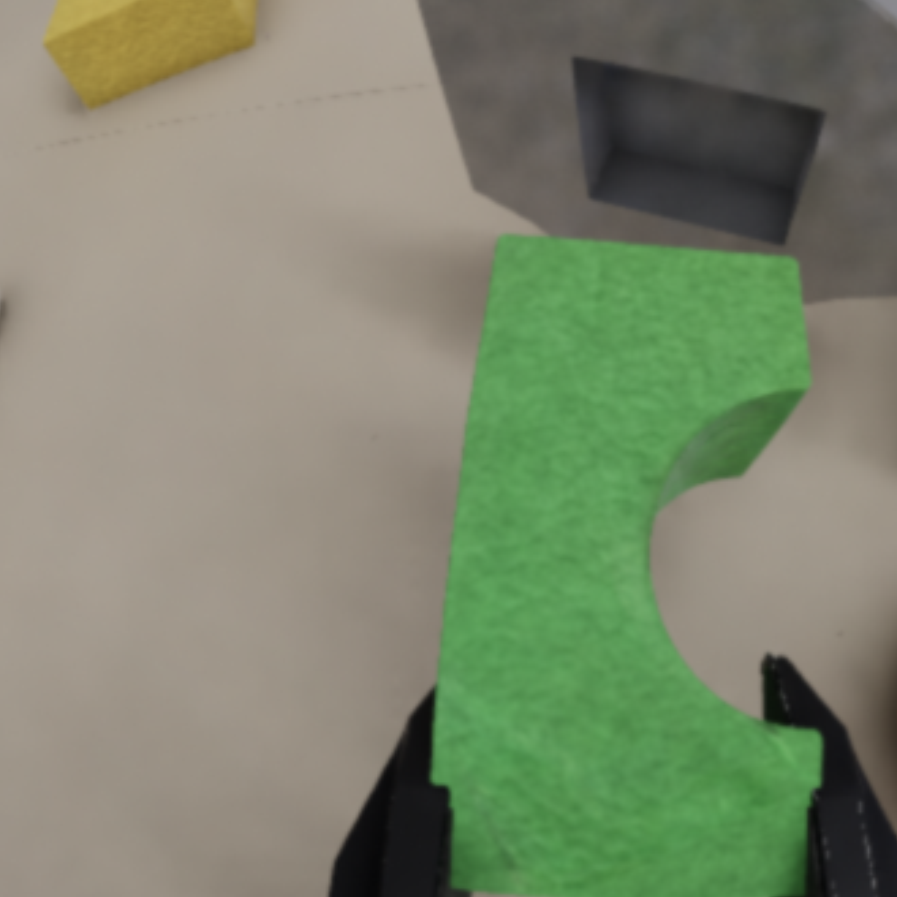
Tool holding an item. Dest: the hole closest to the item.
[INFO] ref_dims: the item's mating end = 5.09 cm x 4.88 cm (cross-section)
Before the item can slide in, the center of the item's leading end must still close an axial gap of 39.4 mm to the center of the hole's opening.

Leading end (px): (638, 315)
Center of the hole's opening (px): (689, 160)
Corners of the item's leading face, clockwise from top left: (498, 230), (798, 255), (741, 376), (516, 359)
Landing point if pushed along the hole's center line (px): (689, 160)
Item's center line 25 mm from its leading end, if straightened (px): (599, 434)
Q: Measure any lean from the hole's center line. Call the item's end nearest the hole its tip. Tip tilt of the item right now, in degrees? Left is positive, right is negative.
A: +13°
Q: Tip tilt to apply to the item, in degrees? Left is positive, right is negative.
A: -13°
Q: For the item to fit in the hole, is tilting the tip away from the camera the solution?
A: No
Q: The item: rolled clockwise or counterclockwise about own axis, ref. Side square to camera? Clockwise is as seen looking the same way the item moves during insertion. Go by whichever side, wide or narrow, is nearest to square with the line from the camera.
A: Clockwise
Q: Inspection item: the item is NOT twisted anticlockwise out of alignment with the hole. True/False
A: True
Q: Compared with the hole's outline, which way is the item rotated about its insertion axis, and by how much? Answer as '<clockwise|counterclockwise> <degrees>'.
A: clockwise 4
